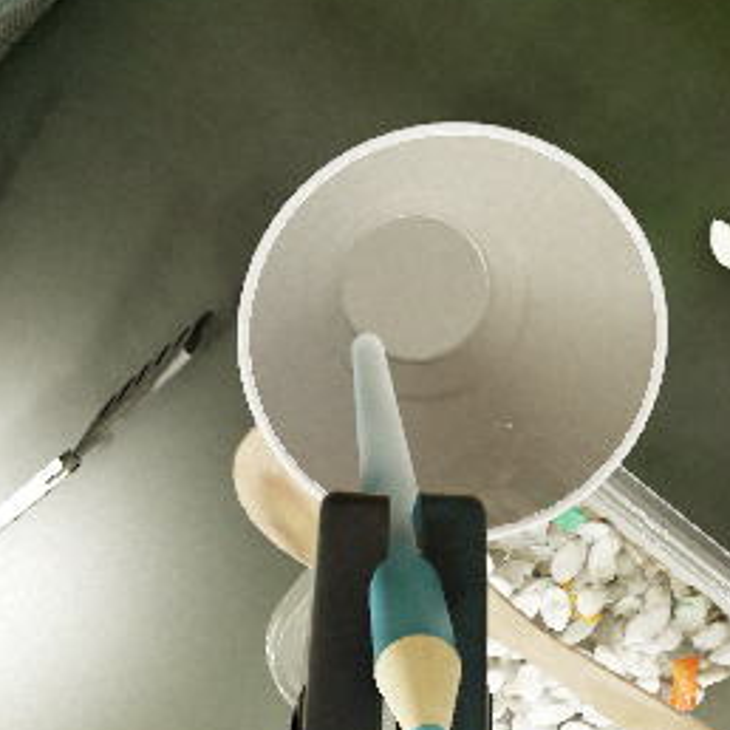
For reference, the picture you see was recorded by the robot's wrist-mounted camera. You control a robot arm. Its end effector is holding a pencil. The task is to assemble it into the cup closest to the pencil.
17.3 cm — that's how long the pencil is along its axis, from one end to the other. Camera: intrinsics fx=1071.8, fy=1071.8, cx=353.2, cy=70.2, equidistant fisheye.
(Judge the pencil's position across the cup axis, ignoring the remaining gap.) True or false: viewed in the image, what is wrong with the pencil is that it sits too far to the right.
False
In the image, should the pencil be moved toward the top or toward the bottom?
Top
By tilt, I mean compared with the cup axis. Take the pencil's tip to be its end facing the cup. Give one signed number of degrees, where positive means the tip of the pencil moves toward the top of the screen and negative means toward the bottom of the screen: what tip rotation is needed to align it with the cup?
-3
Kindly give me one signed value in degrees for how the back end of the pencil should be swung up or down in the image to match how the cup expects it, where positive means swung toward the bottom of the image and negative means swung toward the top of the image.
-3°
